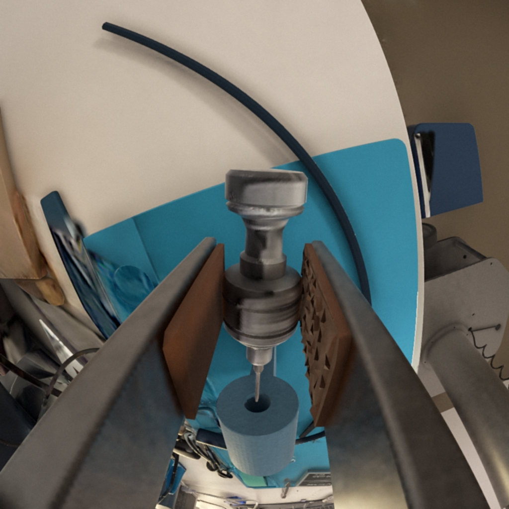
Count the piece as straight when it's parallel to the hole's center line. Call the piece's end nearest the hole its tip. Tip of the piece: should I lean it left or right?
Right.
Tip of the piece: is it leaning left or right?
Left.
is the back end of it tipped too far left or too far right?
right
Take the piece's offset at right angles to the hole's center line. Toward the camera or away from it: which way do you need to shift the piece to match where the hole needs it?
Away
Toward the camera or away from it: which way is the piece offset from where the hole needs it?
Toward
